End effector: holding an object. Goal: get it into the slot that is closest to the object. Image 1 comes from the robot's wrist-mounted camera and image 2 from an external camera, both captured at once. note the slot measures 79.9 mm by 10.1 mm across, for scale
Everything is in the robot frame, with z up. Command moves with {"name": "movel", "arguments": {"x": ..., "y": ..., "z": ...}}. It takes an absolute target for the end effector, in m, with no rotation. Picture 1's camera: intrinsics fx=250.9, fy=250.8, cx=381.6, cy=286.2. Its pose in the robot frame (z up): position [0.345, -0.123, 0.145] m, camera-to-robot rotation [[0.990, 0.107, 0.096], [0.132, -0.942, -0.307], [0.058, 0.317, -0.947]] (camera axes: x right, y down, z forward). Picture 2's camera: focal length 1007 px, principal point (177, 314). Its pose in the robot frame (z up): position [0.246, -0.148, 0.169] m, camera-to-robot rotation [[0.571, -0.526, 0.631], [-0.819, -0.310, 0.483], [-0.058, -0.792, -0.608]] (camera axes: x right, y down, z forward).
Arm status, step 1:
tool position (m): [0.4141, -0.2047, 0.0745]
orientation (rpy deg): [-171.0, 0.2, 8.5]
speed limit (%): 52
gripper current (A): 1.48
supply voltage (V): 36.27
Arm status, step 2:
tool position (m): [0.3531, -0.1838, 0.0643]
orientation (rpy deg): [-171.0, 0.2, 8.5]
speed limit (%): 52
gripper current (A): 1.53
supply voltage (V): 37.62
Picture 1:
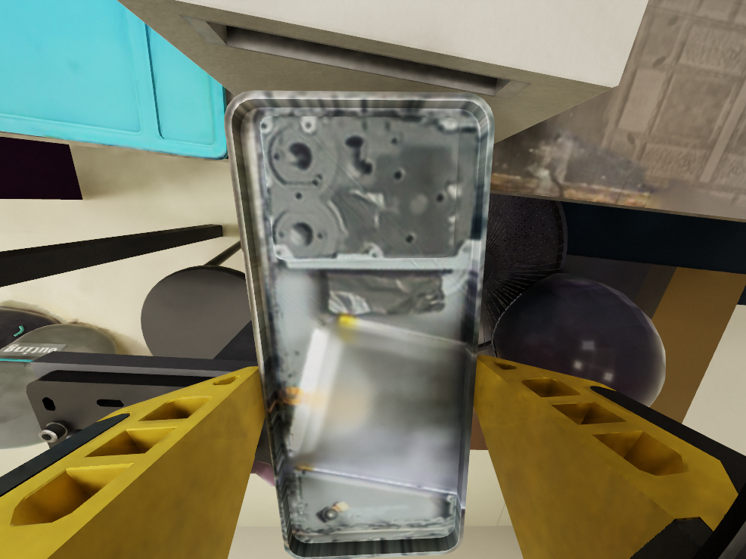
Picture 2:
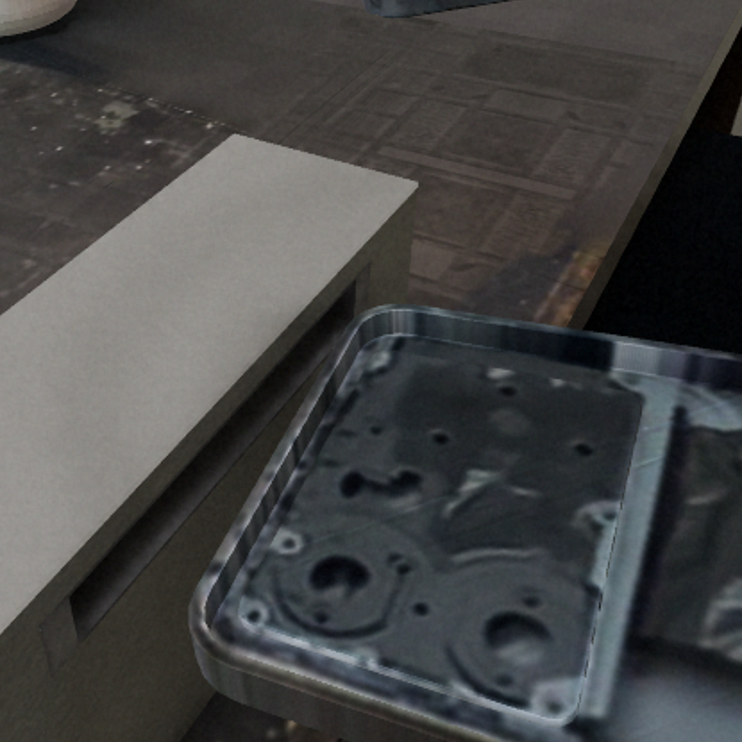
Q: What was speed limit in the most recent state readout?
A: 52%
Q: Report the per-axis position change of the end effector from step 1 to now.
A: [-0.0610, 0.0209, -0.0102]
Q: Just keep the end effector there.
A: {"name": "movel", "arguments": {"x": 0.3531, "y": -0.1838, "z": 0.0643}}
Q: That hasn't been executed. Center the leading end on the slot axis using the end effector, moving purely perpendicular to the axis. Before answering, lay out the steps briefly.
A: Now at [0.3531, -0.1838, 0.0643]
Move by [0.0002, 0.0000, -0.0002]
x: 0.3531 + 0.0002 = 0.3533
y: -0.1838 + 0.0000 = -0.1838
z: 0.0643 - 0.0002 = 0.0641
=> {"name": "movel", "arguments": {"x": 0.3533, "y": -0.1838, "z": 0.0641}}
